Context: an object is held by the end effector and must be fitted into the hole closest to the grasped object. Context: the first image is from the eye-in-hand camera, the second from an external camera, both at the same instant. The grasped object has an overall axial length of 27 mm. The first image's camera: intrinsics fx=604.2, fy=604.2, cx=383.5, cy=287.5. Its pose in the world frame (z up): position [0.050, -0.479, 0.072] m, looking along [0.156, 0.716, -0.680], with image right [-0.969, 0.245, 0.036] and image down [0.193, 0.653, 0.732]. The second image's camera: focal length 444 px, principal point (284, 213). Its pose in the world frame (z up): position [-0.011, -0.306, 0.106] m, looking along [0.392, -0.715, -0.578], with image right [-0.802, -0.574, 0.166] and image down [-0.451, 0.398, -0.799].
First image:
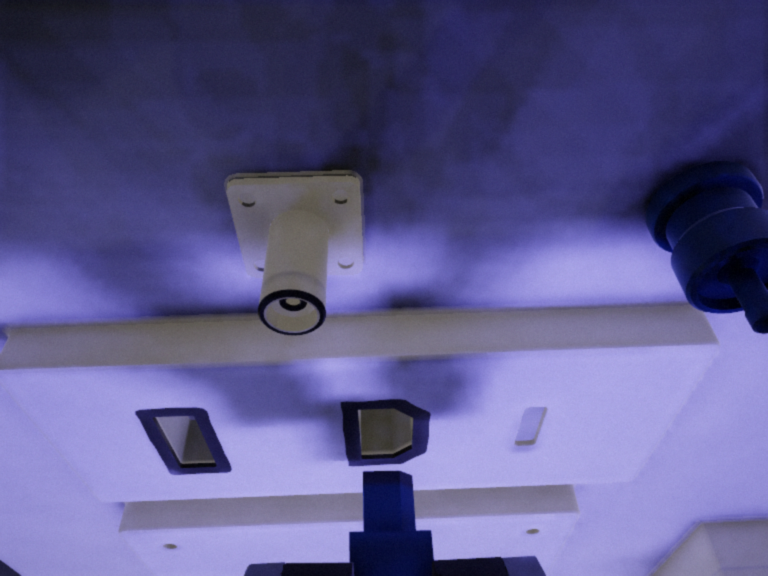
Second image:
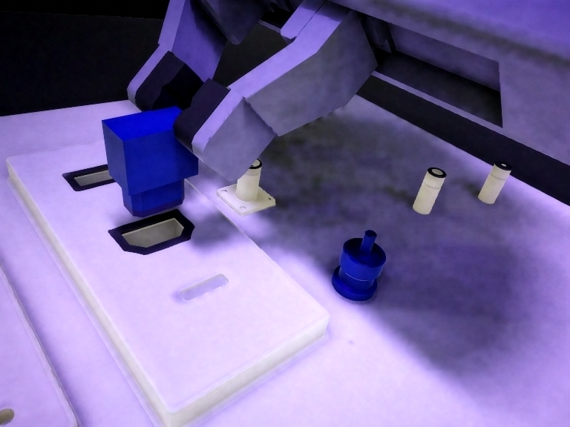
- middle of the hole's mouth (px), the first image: (386, 435)
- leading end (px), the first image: (388, 490)
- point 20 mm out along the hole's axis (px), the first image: (390, 544)
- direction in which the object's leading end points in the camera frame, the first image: [-0.03, -0.77, 0.64]
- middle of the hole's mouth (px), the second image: (155, 232)
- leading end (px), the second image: (156, 203)
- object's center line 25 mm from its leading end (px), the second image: (151, 127)
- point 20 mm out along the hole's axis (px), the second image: (155, 177)
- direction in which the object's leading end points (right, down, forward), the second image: [-0.12, 0.79, 0.60]
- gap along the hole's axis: 10.8 mm
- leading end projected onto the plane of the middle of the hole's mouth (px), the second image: (156, 232)
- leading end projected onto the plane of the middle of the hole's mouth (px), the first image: (386, 434)

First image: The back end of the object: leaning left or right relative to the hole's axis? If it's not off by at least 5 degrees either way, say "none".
none

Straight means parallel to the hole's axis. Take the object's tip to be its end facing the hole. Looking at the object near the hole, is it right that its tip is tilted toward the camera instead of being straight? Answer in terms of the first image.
Yes

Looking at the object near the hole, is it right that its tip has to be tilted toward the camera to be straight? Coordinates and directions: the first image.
No

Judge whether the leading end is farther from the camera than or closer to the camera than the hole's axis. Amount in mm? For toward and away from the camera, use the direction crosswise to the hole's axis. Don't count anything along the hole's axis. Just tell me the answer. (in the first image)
closer, 0.2 mm
